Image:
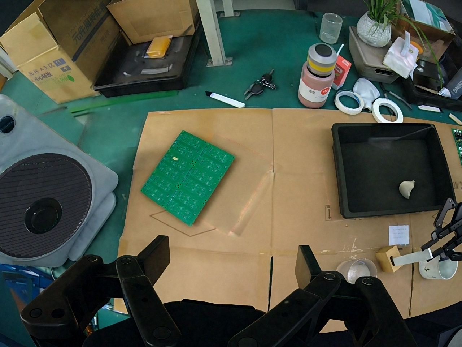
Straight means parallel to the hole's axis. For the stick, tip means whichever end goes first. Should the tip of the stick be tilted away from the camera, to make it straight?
No
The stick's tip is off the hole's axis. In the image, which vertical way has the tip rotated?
Down
